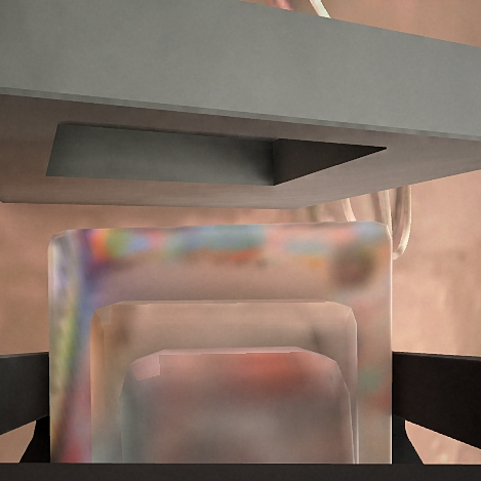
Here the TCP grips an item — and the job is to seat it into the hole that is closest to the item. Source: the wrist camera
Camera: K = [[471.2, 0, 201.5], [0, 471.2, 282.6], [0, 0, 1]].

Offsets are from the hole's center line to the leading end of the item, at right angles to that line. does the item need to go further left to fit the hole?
yes

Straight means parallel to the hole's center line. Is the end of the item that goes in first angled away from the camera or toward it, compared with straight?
away

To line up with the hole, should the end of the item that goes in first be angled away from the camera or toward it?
toward

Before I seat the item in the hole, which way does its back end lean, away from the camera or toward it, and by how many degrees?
Toward the camera, by 2 degrees.
